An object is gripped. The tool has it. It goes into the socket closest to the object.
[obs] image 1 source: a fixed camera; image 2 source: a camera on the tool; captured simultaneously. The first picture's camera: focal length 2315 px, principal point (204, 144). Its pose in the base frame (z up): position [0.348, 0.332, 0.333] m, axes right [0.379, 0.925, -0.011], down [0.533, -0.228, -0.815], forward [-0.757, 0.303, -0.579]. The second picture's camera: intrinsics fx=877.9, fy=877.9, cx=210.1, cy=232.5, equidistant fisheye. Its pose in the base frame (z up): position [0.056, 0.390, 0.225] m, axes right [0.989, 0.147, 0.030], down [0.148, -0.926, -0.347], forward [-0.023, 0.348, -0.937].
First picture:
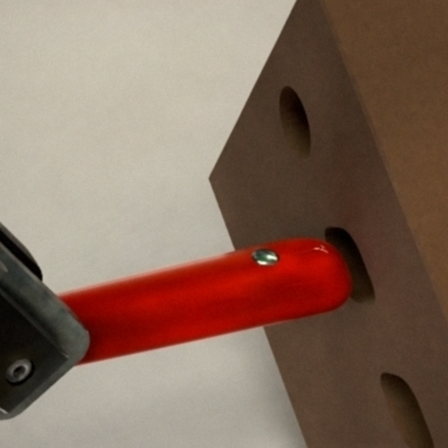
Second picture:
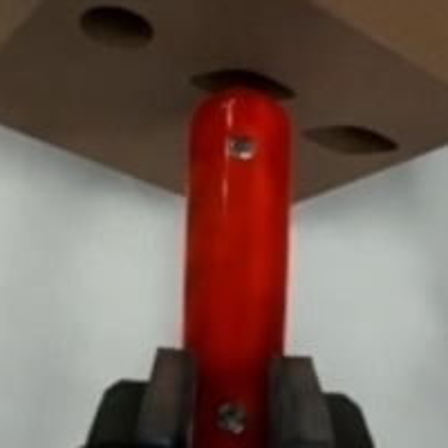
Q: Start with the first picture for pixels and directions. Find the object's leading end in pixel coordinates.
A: (342, 266)
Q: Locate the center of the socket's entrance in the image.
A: (349, 265)
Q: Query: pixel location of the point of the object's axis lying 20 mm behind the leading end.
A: (245, 290)
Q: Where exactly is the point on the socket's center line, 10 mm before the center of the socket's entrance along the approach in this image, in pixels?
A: (298, 279)
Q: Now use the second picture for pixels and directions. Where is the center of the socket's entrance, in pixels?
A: (242, 87)
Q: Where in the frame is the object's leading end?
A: (242, 92)
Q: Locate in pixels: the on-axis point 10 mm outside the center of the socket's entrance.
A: (235, 131)
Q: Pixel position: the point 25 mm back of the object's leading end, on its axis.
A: (238, 203)
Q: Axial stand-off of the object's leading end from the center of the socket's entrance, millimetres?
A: 1.4 mm
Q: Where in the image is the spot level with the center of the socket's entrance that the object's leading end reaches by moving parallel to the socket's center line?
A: (243, 86)
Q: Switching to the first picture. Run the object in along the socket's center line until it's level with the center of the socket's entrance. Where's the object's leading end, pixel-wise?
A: (350, 264)
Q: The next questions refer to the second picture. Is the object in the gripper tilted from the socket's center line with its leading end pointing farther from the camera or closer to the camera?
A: Farther
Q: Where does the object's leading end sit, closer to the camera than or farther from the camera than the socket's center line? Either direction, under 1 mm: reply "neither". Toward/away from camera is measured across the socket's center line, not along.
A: neither
